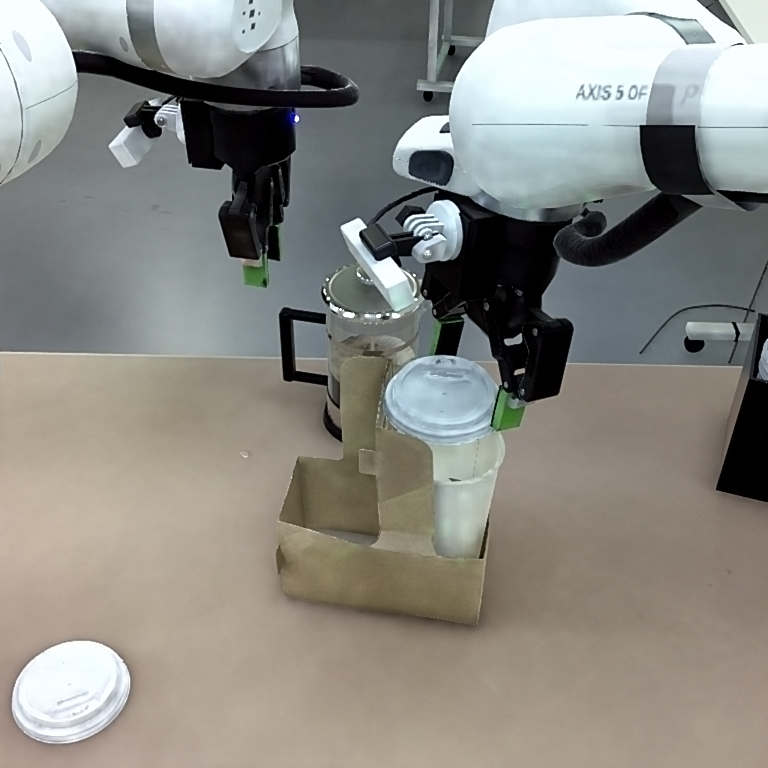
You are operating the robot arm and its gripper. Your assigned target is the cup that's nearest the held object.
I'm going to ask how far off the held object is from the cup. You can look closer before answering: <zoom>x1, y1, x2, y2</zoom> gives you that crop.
<zoom>320, 300, 580, 560</zoom>
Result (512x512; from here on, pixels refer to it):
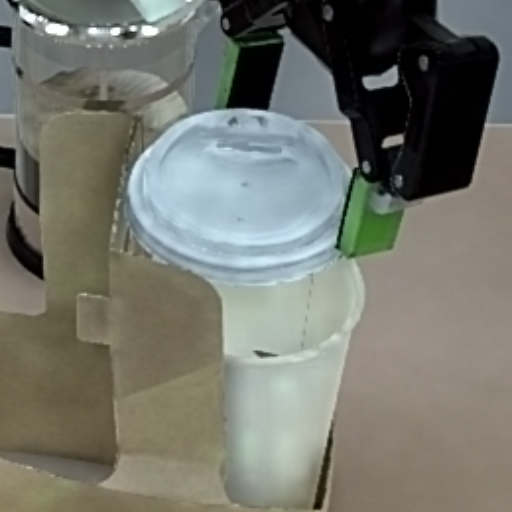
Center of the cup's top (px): (253, 283)
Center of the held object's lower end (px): (242, 205)
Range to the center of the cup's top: 82.5 cm
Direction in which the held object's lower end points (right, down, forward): [-0.02, 0.77, 0.64]
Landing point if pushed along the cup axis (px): (237, 289)
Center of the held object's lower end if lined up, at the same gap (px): (259, 199)
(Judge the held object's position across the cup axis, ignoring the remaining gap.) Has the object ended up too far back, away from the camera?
No
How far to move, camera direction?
4.4 mm away from the camera.
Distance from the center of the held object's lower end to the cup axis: 7.7 mm
